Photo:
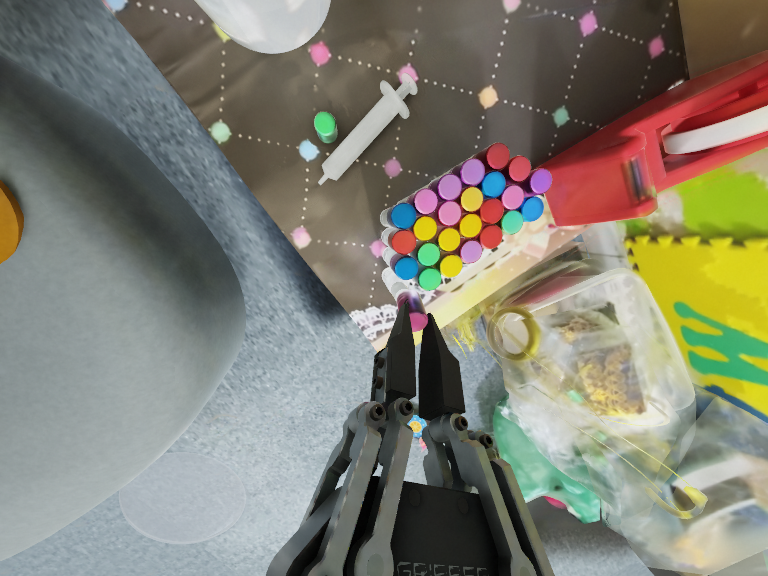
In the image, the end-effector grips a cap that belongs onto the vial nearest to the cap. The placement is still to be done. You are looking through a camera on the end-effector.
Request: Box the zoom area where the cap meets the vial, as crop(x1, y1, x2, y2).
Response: crop(340, 260, 440, 360)
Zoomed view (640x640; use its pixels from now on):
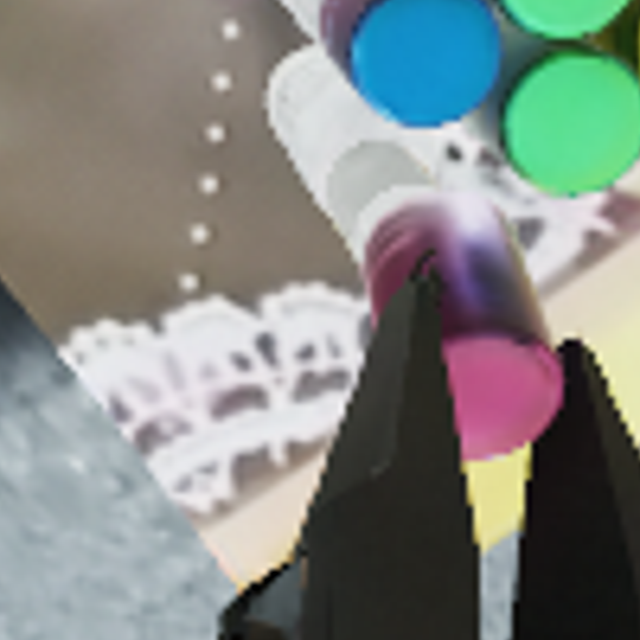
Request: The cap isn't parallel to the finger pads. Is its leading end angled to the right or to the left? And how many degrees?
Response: left, 1.8°
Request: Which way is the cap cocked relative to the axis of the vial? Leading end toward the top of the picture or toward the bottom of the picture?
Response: up
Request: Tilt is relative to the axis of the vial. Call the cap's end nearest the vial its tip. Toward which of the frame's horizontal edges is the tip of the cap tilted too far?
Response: Toward the top edge
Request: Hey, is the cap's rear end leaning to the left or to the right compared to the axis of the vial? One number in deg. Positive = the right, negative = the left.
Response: -2.0
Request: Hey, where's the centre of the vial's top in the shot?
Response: (410, 238)
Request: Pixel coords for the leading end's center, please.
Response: (439, 255)
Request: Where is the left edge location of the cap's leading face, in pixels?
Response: (361, 256)
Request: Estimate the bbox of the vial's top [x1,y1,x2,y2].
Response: [353, 183, 466, 293]
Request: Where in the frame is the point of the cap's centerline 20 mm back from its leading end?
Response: (472, 376)
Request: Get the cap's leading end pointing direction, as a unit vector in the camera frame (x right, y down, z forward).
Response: [-0.08, -0.55, 0.83]
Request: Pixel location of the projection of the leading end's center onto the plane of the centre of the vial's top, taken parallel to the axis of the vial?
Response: (429, 241)
